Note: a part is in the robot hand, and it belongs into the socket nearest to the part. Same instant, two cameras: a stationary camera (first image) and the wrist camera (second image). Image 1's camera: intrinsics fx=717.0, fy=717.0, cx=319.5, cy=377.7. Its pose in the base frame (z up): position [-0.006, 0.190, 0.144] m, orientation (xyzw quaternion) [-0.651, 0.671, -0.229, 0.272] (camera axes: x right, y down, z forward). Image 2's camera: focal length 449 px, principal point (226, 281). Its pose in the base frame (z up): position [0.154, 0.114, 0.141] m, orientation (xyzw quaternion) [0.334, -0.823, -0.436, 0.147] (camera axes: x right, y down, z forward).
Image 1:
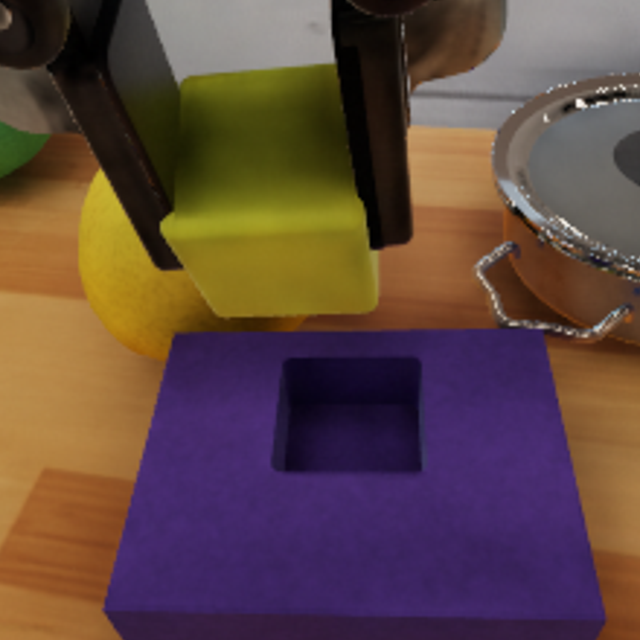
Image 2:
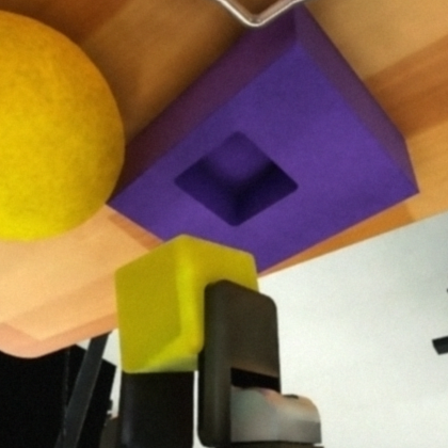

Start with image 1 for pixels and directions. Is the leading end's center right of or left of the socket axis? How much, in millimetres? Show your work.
Leading end at (299, 246), socket at (349, 410)
Gap along the axis ≈ 34.0 mm
Pushed straight in, it lands at (313, 371)
Its miss has a component of 33.0 px left
Scale that way ≈ 4.73 px/mm
Offset = 33.0 / 4.73 = 7.0 mm
So: left, 7.0 mm

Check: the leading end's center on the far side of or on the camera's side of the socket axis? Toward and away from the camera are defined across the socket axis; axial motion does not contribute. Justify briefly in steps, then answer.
Image 1: leading end at (299, 246), socket at (349, 410)
Image 2: leading end at (184, 260), socket at (236, 184)
Let g be the gap along the axis, d the offset away from image 1's camera, and s the offset to the right in image 1
s ≈ -7.0 mm
In image 1 it looks 30.2 mm out along the axis: 0.63 g + 0.78 d + 0.03 s = 30.2
In image 2 it looks 21.6 mm out along the axis: 0.68 g - 0.46 d - 0.57 s = 21.6
Solving: g = 33.8 mm, d = 11.7 mm
So: far side

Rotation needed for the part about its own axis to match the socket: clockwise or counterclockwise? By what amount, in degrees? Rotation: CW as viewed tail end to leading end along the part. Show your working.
Across its leading end, its midline runs from (222, 250) to (379, 242)
Matched to the socket, that would run from (222, 252) to (379, 240)
So it's rolled about 2° clockwise
So: counterclockwise, 2°

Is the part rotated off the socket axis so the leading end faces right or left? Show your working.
Leading end at (299, 246)
20 mm back along its center line: (276, 179)
If it were straight, that would be at (288, 147)
The difference has a component of 14.3 px left
At about 6.33 px/mm, that's 14.3 / 6.33 = 2.3 mm
Its tail end leans asin(2.3 / 20) = 7° that way, so its leading end points right
So: right

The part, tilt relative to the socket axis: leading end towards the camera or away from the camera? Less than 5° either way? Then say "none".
away

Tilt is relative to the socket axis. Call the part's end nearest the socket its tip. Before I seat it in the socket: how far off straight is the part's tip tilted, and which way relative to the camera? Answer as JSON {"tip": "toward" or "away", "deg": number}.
{"tip": "away", "deg": 20}

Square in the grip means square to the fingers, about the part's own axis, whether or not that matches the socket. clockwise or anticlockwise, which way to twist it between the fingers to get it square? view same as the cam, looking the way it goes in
anticlockwise

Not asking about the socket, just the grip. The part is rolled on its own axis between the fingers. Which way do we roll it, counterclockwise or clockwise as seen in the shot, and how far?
Counterclockwise, 4°

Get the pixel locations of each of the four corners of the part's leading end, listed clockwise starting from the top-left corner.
(229, 184), (380, 174), (378, 316), (215, 321)

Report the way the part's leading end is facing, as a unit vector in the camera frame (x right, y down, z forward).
[0.16, 0.35, 0.92]

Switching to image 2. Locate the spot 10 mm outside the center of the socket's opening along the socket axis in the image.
(234, 206)

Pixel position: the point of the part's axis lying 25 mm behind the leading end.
(195, 347)

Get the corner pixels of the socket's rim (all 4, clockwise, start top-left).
(171, 181), (238, 128), (301, 187), (234, 228)

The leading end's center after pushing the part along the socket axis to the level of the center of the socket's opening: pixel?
(195, 178)

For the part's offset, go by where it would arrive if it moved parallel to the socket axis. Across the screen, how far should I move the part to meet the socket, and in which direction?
13.5 mm to the right

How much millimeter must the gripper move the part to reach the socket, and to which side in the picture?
13.5 mm to the right
